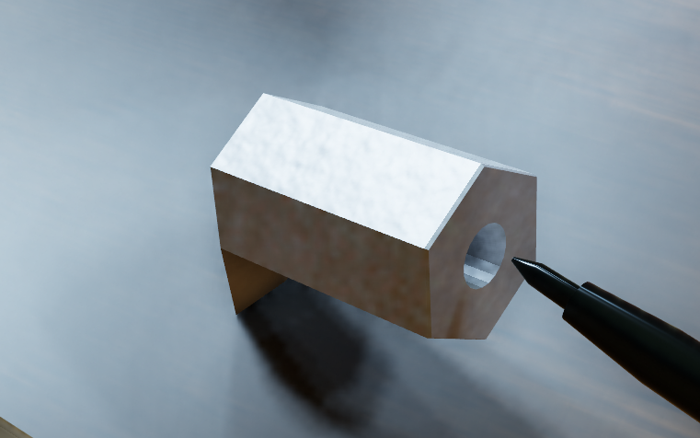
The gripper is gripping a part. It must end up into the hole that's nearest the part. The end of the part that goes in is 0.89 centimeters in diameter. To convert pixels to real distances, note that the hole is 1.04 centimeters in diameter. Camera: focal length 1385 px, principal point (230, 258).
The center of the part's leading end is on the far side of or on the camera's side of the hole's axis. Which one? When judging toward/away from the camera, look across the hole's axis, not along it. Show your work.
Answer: Leading end at (512, 258), hole at (485, 256)
Gap along the axis ≈ 6.5 mm
Pushed straight in, it lands at (476, 245)
Its miss has a component of 12.2 px towards the camera
Scale that way ≈ 3.5 px/mm
Offset = 12.2 / 3.5 = 3.5 mm
Answer: camera's side
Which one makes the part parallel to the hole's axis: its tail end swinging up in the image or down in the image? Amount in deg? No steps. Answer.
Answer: 13° up
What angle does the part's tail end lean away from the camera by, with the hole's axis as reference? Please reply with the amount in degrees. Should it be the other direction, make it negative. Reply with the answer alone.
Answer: 12
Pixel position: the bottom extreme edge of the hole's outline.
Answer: (472, 288)
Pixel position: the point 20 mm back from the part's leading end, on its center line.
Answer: (629, 336)
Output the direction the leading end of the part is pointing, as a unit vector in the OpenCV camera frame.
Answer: [-0.72, -0.53, 0.45]
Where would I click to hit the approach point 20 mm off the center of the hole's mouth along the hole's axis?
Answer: (601, 299)
